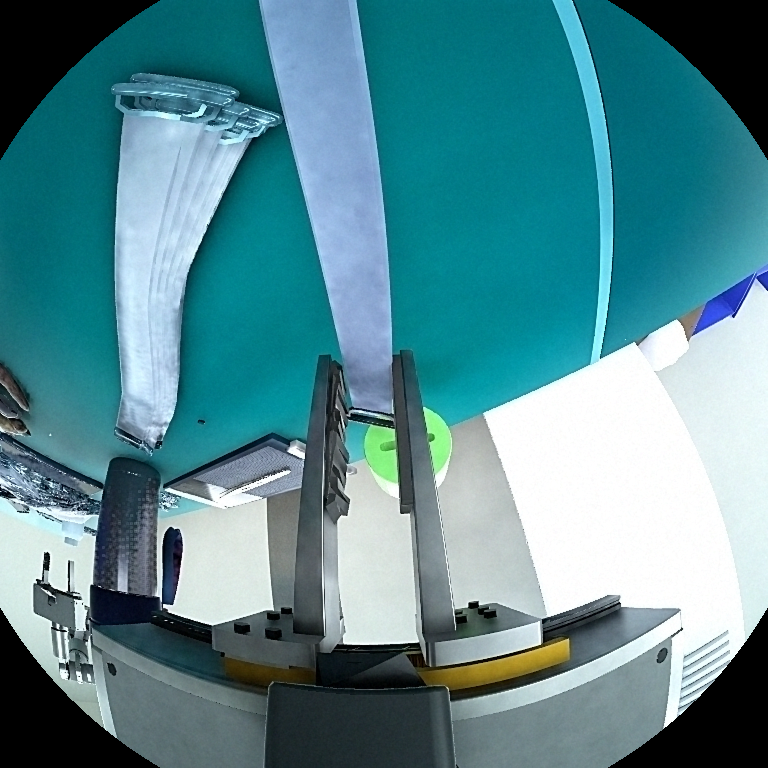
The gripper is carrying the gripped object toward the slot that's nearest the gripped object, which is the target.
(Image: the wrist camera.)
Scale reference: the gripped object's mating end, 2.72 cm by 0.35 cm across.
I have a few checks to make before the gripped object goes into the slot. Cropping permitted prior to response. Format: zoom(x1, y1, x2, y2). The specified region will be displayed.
zoom(250, 210, 500, 460)
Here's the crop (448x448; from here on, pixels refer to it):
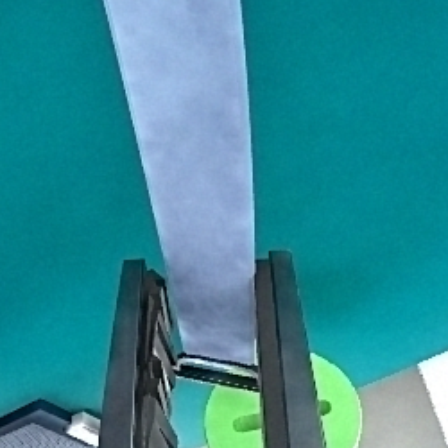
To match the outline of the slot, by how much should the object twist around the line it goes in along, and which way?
Anticlockwise, 23.3°.
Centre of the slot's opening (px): (282, 416)
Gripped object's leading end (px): (220, 383)
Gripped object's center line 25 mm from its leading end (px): (207, 328)
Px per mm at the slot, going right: 3.5
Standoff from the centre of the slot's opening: 24.7 mm
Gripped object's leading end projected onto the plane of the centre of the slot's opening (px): (232, 422)
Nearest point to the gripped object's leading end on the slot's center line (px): (277, 375)
